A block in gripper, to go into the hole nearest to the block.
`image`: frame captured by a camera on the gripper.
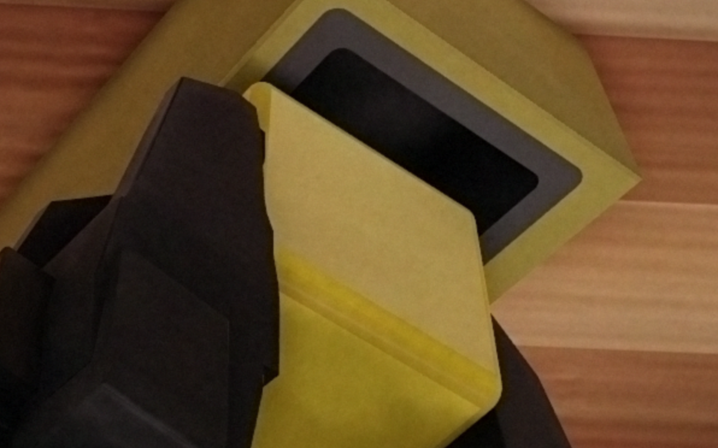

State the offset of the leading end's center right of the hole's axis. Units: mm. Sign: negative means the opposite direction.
-7.5
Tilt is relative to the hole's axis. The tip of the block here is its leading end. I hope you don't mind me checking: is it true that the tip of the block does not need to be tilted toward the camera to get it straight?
No
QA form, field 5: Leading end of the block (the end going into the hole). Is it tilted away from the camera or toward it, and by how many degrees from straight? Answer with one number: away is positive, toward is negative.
3°
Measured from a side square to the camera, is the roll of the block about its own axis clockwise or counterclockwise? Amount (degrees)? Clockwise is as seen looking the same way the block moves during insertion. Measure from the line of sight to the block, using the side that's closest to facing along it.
Clockwise, 35°
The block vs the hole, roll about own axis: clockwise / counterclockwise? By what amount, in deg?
Counterclockwise, 3°
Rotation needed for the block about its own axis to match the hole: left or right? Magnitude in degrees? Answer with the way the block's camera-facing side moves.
Right, 3°
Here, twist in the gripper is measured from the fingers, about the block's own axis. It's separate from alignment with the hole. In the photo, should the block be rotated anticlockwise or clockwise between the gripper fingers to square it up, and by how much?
It should be rotated 8° clockwise between the fingers.
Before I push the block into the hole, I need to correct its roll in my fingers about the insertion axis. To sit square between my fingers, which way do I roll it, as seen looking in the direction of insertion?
Clockwise
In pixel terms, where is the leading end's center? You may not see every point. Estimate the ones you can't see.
x=293, y=222
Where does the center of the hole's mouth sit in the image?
x=357, y=197
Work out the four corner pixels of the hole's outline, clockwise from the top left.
x=339, y=42, x=544, y=180, x=372, y=329, x=172, y=215
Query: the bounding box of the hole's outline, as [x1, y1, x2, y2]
[172, 42, 544, 329]
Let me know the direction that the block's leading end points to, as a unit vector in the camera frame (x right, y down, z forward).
[0.07, -0.55, 0.83]
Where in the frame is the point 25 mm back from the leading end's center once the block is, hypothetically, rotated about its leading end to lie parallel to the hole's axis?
x=308, y=390
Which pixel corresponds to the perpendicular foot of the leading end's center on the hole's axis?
x=360, y=221
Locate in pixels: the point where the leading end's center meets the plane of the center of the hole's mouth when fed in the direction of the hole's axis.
x=291, y=199
